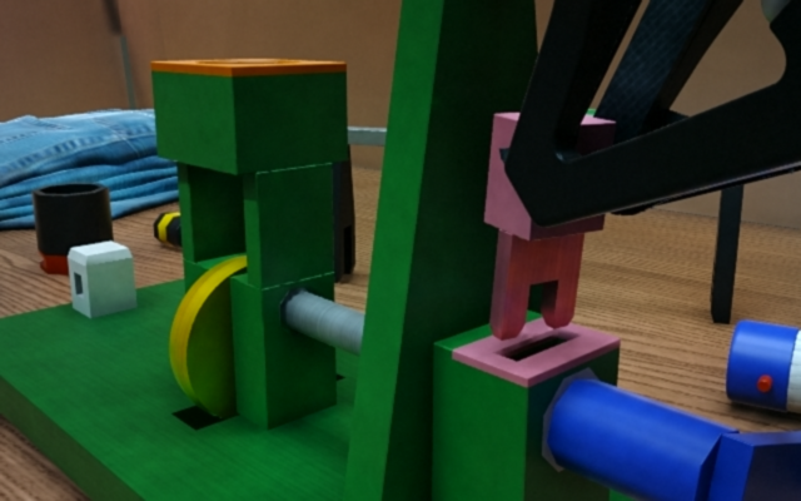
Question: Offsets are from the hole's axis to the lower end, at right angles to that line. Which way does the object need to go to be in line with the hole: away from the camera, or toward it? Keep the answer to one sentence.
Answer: It needs to go away from the camera.

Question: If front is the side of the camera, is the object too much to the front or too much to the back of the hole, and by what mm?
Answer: Too much to the front, 1 mm.

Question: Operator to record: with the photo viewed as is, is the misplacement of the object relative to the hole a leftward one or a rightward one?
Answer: Leftward

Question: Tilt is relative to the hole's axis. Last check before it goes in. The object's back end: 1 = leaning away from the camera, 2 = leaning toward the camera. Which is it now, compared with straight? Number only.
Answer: 2

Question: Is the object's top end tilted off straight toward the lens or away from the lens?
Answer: Toward the lens, 3 degrees.

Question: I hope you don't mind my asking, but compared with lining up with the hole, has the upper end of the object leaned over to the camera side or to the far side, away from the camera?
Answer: Camera side

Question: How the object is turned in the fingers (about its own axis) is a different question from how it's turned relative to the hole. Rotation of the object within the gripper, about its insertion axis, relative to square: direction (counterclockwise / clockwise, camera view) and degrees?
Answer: clockwise, 8°

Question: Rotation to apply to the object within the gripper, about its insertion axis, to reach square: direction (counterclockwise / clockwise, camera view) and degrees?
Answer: counterclockwise, 8°

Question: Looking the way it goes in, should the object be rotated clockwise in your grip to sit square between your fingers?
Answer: No

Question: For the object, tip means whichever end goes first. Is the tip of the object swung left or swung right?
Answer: It's swung left.

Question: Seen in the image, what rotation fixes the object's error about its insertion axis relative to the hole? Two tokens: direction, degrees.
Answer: anticlockwise 10

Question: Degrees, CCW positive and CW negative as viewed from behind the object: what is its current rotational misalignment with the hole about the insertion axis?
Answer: -10°

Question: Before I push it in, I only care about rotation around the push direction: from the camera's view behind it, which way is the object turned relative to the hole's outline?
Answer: Clockwise
